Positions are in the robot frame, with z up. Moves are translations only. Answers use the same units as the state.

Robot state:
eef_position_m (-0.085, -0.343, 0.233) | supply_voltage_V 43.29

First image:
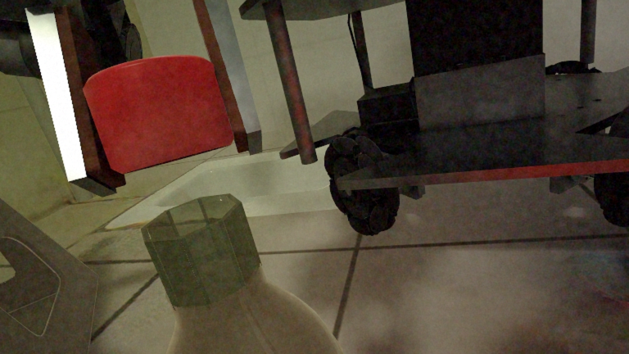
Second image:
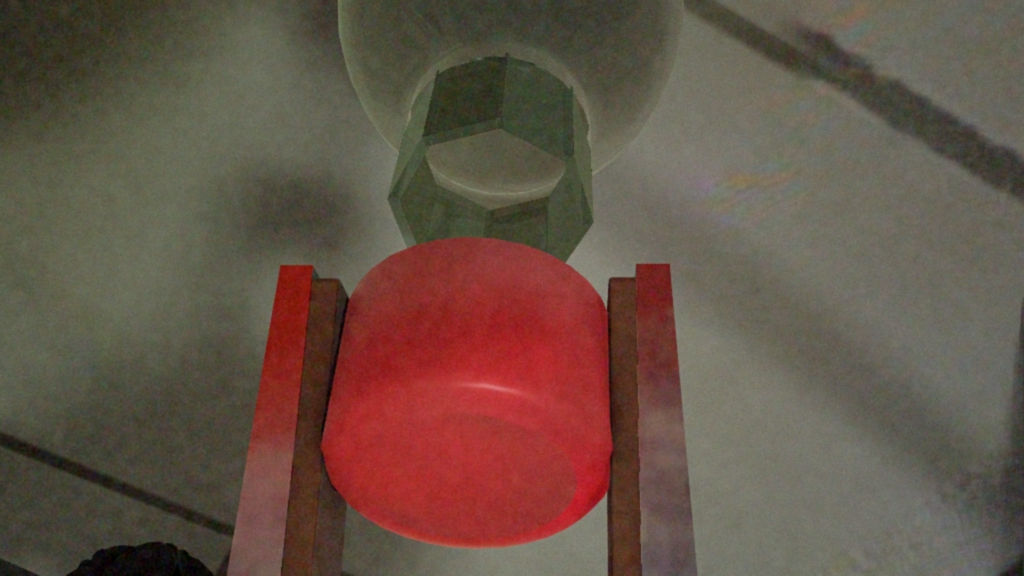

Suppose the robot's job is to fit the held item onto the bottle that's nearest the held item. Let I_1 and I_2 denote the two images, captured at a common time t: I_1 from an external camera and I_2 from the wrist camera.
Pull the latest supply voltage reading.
43.29 V

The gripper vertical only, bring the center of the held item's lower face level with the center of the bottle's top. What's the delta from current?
(0.000, 0.000, -0.013)

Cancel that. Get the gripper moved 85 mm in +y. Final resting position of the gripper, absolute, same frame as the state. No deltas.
(-0.085, -0.258, 0.233)
